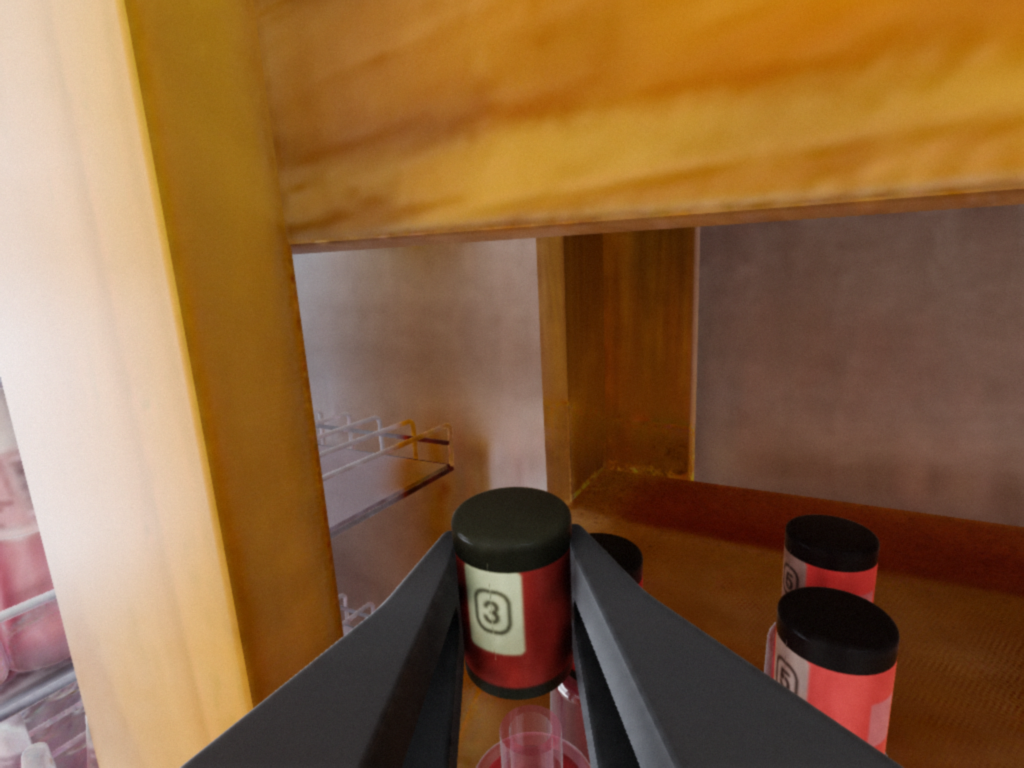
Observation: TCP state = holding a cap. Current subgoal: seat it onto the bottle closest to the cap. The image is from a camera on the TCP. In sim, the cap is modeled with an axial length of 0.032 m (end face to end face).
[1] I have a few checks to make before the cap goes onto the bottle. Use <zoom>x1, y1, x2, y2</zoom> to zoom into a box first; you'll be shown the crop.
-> <zoom>370, 348, 790, 768</zoom>
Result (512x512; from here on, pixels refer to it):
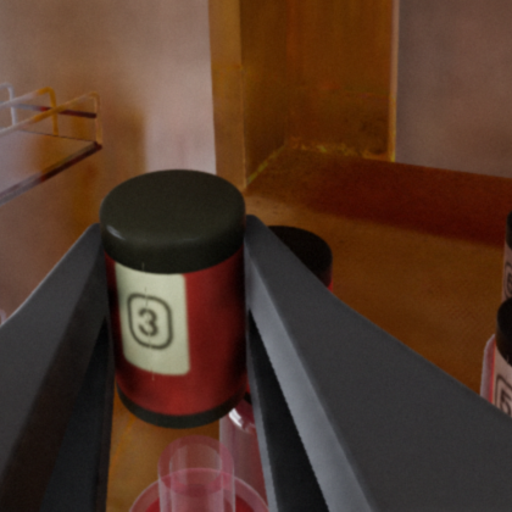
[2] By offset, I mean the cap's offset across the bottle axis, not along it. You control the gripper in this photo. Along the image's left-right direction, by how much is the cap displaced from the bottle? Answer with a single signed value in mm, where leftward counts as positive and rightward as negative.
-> +1.5 mm
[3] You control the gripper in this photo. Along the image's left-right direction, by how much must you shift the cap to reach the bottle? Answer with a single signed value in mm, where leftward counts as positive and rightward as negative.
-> -1.5 mm
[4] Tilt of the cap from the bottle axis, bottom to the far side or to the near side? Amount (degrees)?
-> 3.2° to the far side
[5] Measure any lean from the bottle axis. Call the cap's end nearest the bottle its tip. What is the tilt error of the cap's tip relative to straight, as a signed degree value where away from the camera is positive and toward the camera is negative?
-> +3.2°
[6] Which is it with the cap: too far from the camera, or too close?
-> Too close to the camera, 1.5 mm.
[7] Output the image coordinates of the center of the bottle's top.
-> [195, 464]
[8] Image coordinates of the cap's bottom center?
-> [182, 375]
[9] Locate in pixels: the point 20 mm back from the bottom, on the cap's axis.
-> [175, 268]
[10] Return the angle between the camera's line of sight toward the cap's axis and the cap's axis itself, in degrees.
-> 48.4
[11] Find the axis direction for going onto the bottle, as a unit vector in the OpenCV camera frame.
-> [0.05, 0.97, 0.22]
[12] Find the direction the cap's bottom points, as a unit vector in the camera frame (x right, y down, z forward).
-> [0.05, 0.96, 0.27]
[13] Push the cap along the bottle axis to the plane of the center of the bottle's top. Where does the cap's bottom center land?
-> [187, 472]
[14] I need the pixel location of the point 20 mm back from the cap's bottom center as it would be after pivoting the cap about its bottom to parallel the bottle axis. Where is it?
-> [176, 263]
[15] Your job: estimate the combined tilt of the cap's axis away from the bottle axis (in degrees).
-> 3.2
